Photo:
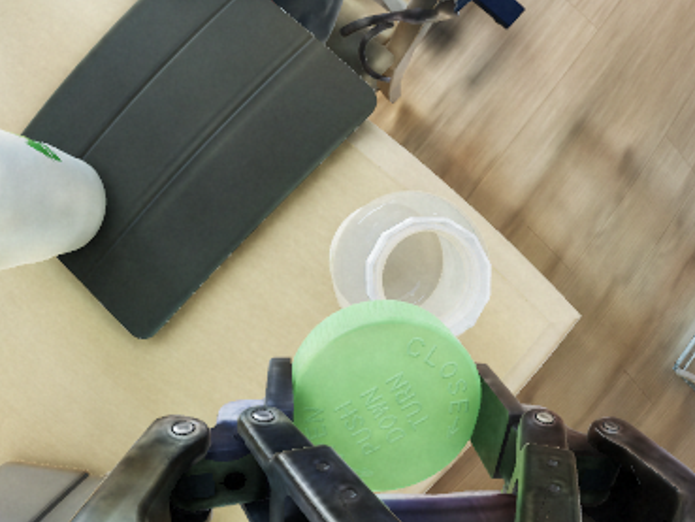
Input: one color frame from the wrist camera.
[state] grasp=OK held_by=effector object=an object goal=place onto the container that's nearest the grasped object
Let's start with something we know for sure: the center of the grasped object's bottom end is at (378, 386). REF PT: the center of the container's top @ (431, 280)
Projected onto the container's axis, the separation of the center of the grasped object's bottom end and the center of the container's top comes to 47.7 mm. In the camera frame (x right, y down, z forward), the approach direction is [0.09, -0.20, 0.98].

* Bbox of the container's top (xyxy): [369, 217, 490, 342]
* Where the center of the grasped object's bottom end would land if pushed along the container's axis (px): (366, 352)
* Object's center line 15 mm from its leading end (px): (386, 408)
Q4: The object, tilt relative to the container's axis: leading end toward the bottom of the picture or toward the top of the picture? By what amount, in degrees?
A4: Up, 9°
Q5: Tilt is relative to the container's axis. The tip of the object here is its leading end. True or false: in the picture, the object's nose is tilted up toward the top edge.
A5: True
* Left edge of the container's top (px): (367, 278)
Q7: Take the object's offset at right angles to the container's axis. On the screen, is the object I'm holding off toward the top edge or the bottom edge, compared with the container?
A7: bottom
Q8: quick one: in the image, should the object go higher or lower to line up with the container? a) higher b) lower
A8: a
